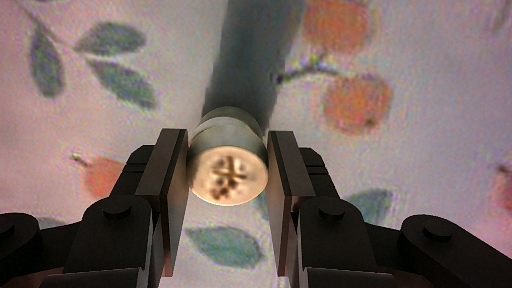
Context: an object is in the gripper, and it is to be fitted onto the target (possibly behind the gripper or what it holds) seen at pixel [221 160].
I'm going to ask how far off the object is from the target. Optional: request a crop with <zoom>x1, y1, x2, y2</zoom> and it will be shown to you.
<zoom>140, 60, 310, 230</zoom>
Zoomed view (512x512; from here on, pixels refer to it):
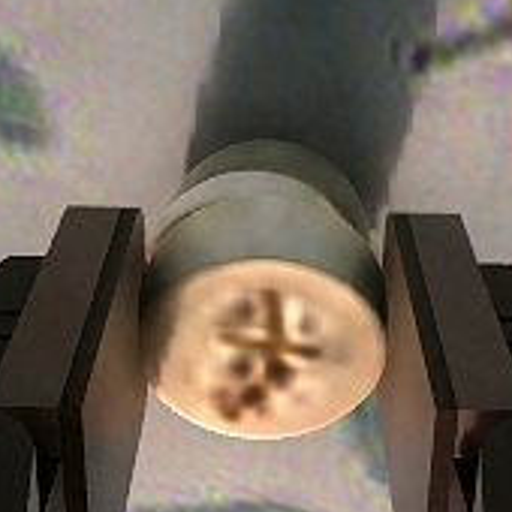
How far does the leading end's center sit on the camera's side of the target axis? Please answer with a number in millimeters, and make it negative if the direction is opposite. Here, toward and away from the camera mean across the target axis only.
5.2
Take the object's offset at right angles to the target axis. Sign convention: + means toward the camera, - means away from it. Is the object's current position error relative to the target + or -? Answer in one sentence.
The error is +.
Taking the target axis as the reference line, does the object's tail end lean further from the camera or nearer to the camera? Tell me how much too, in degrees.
14° further
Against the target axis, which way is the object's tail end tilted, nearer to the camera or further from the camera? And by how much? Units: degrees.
14° further
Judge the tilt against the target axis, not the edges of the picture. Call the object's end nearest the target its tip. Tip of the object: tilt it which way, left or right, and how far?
9° to the right
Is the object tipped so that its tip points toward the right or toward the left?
Its tip points toward the left.
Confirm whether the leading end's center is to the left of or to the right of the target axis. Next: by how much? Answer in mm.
1.4 mm right
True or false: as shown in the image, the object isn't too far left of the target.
True
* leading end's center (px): (264, 288)
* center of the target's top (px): (246, 301)
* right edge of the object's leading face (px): (378, 307)
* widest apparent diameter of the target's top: 221 px
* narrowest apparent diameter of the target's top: 200 px
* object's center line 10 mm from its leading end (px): (263, 354)
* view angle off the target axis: 24°
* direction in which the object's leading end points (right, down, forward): [-0.05, -0.60, 0.80]
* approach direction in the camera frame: [0.03, -0.36, 0.93]
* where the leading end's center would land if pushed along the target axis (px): (270, 262)
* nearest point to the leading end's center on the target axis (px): (238, 329)
